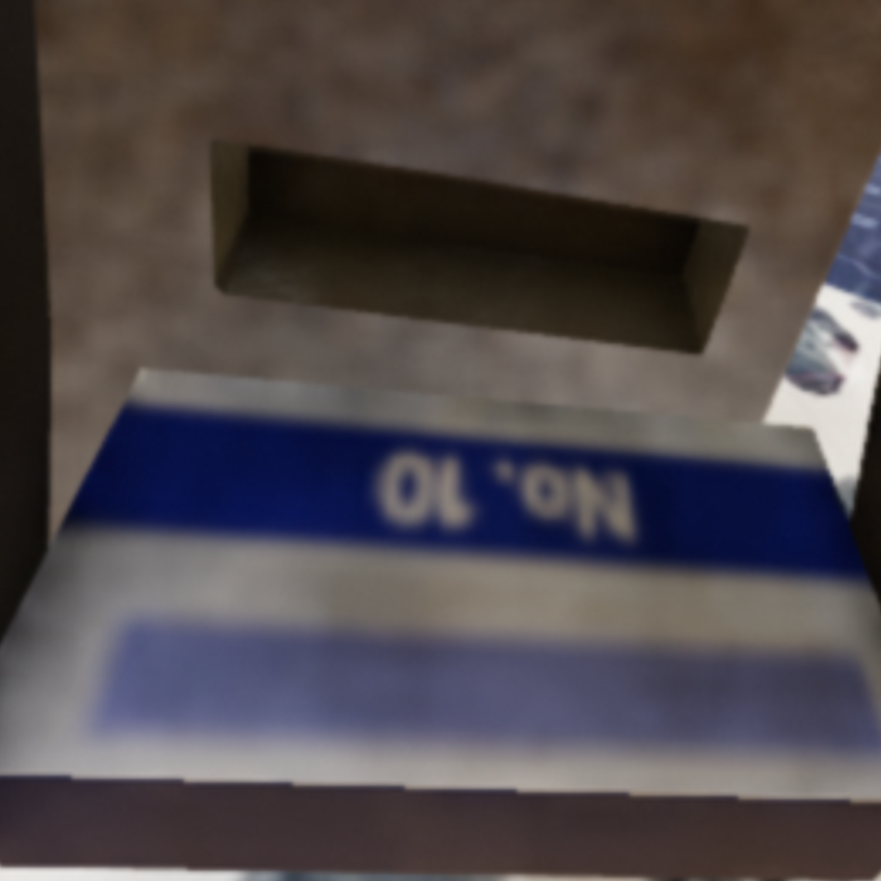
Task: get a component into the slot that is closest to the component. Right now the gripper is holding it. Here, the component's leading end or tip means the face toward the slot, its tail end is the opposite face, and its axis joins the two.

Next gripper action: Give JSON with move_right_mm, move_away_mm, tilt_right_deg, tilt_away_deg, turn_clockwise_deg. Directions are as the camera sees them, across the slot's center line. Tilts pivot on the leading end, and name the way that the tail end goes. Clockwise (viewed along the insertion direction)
{"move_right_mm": -0.9, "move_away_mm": 3.5, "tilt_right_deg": 0, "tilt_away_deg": -5, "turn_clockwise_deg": 2}
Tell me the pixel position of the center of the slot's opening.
(481, 257)
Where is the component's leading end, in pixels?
(485, 452)
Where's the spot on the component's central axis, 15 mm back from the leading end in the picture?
(480, 630)
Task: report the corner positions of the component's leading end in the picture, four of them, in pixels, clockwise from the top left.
(137, 361), (816, 423), (762, 525), (159, 482)
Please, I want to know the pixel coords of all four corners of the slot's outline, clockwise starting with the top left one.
(209, 138), (752, 221), (703, 355), (214, 293)
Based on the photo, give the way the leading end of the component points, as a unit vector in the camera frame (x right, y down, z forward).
[-0.05, -0.68, 0.73]
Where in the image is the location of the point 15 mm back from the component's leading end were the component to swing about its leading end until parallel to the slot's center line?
(481, 618)
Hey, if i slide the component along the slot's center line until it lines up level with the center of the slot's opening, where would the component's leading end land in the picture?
(491, 229)
